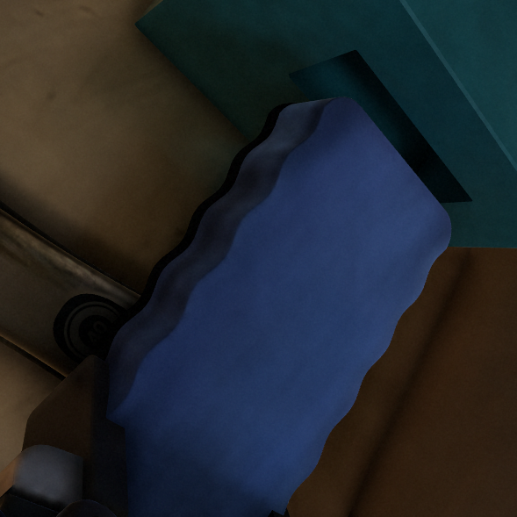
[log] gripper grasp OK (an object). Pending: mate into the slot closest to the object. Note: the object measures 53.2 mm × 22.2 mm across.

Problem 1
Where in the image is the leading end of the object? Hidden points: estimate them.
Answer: [374, 158]

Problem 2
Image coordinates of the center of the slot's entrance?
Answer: [381, 139]

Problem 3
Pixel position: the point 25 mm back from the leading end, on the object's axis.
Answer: [321, 237]

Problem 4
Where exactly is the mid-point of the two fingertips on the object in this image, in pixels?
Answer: [156, 432]

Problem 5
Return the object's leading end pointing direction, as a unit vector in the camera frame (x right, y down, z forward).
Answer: [0.56, -0.80, 0.20]

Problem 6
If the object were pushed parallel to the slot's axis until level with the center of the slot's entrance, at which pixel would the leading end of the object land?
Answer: [387, 132]

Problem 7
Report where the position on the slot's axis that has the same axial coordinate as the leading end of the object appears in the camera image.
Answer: [368, 163]

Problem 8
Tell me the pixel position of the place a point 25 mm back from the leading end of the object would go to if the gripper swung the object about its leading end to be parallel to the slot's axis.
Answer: [331, 238]

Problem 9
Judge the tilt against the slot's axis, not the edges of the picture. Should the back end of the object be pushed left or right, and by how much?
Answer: Right, 5°

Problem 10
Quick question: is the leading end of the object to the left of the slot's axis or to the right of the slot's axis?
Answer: Right

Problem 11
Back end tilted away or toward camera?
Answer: away

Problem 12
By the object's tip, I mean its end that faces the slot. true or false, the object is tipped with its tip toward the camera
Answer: true

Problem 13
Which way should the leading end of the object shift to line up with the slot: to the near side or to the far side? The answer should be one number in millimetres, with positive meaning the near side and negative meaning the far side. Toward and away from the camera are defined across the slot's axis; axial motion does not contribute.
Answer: -3.6

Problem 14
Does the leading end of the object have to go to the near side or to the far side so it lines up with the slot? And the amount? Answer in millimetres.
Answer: 3.6 mm to the far side

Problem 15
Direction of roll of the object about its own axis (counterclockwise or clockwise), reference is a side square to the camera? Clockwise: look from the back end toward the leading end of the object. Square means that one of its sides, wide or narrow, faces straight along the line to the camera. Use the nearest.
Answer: Clockwise
